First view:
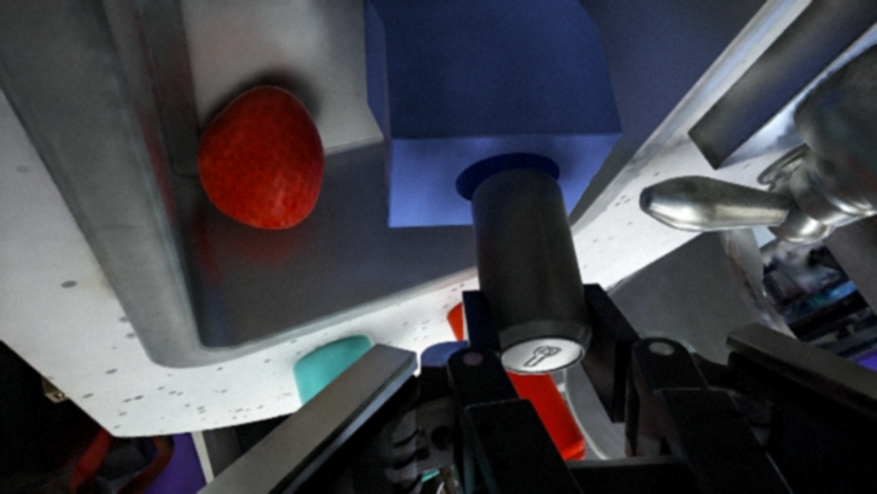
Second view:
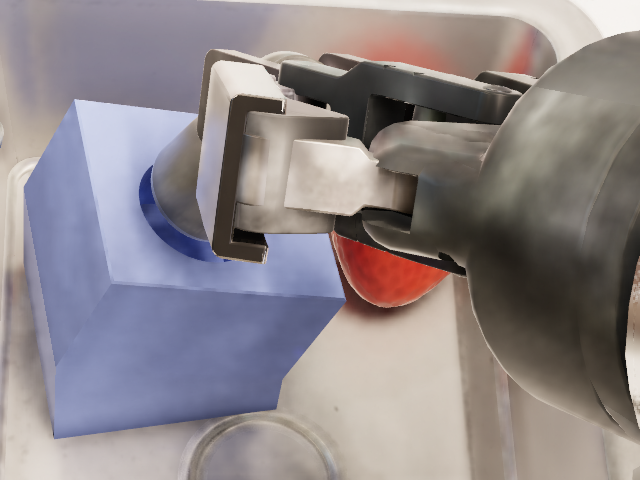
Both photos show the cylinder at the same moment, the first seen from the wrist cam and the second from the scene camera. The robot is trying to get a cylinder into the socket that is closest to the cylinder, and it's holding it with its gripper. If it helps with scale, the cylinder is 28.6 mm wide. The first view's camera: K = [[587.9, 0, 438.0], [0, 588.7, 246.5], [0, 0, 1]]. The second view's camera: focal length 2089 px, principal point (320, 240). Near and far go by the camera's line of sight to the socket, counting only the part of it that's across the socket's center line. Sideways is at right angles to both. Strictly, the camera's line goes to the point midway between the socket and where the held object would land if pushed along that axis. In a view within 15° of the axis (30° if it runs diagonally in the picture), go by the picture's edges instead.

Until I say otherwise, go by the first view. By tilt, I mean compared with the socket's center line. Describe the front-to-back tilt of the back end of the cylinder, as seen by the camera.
Leaning toward the camera
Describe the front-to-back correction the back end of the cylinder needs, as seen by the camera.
Leaning away from the camera
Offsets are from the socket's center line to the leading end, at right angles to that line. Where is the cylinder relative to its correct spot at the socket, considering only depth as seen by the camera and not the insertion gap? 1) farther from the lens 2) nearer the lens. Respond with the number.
1
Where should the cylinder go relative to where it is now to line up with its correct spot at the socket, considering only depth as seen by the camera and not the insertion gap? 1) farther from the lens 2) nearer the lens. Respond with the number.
2
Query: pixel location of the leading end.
(515, 196)
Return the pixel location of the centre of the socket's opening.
(507, 180)
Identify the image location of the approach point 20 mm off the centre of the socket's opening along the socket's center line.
(515, 238)
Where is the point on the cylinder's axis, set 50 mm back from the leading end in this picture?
(539, 342)
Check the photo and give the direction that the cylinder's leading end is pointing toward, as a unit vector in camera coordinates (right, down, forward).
[-0.05, -0.82, 0.57]
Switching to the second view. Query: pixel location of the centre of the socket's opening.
(199, 208)
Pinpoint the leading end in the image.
(198, 192)
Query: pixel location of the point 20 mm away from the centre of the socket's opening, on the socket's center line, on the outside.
(231, 162)
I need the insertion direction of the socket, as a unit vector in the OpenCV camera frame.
[-0.44, 0.57, 0.70]
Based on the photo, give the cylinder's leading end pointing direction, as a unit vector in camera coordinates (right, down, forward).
[-0.52, 0.39, 0.77]
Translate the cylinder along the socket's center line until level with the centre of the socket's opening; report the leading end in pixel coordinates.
(190, 204)
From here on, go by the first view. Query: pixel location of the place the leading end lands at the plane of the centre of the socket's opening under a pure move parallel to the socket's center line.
(513, 182)
